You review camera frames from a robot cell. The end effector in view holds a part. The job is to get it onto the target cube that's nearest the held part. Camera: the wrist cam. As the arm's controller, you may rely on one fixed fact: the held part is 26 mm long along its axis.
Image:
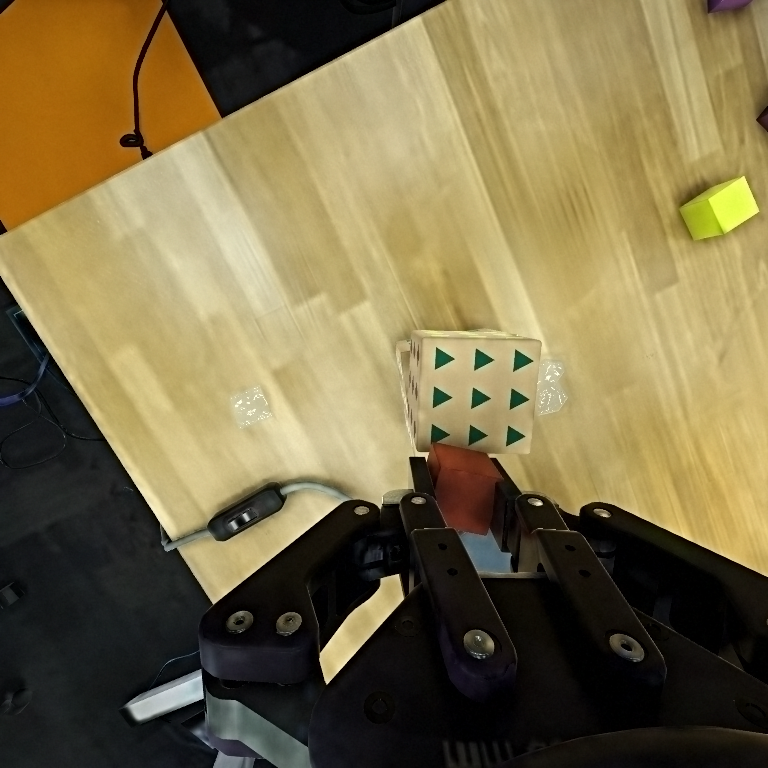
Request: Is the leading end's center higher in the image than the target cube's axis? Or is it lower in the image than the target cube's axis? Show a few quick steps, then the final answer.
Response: Leading end at [452, 472], target cube at [478, 398]
Gap along the axis ≈ 6.8 mm
Pushed straight on, it lands at [449, 465]
Its miss has a component of 67.4 px down in the image
Scale that way ≈ 2.08 px/mm
Offset = 67.4 / 2.08 = 32.4 mm
Answer: Lower
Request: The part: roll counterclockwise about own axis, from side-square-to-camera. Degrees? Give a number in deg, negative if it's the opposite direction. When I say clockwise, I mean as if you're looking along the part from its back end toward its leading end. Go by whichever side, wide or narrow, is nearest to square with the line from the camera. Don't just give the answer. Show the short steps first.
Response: Across its leading end, its midline runs from [425, 466] to [479, 477]
Square to the camera, that would run from [425, 481] to [478, 462]
So it's rolled about 35° clockwise
Answer: -35
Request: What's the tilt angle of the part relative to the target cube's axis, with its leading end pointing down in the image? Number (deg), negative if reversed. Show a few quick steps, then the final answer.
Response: Leading end at [452, 472]
20 mm back along its center line: [461, 494]
If it were straight, that would be at [462, 493]
The difference has a component of 1.3 px down in the image
At about 2.32 px/mm, that's 1.3 / 2.32 = 0.6 mm
Its back end leans asin(0.6 / 20) = 2° that way, so its leading end points up in the image
Answer: -2
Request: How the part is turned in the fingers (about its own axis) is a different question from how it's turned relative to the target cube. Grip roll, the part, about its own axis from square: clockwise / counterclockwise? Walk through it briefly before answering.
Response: Across its leading end, its midline runs from [425, 466] to [479, 477]
Square in the fingers, that would run from [424, 471] to [480, 472]
So it's rolled about 12° clockwise
Answer: Clockwise
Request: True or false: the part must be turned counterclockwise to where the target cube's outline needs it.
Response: True
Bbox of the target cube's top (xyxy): [416, 337, 543, 455]
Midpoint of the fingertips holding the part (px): [451, 477]
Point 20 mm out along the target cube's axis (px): [491, 410]
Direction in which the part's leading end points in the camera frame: [0.00, -0.23, 0.97]
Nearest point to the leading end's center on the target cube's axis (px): [482, 402]
